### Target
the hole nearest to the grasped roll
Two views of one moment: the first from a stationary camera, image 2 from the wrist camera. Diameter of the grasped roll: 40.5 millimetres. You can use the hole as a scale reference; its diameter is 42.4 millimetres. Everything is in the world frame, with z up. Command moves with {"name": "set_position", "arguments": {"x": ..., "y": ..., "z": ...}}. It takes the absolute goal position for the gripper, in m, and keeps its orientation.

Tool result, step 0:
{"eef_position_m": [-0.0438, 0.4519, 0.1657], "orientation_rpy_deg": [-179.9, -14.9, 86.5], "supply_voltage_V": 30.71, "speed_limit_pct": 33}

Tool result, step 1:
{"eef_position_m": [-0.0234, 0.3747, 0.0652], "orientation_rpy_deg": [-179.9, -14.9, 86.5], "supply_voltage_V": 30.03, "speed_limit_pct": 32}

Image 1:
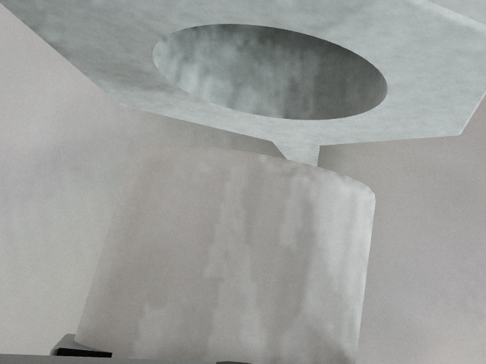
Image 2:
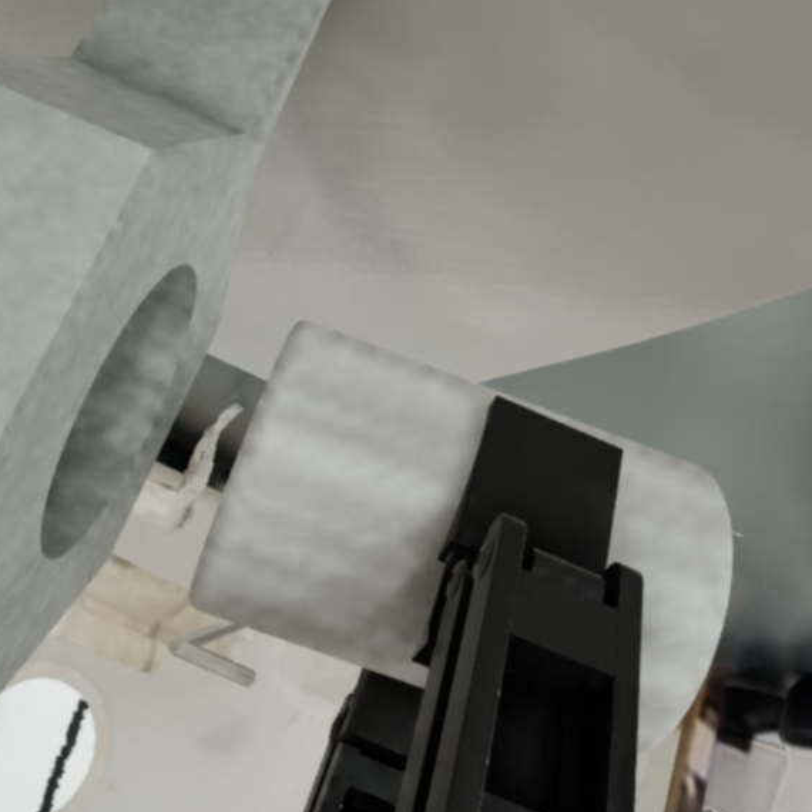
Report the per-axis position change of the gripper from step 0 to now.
[0.0204, -0.0772, -0.1005]

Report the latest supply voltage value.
30.03 V
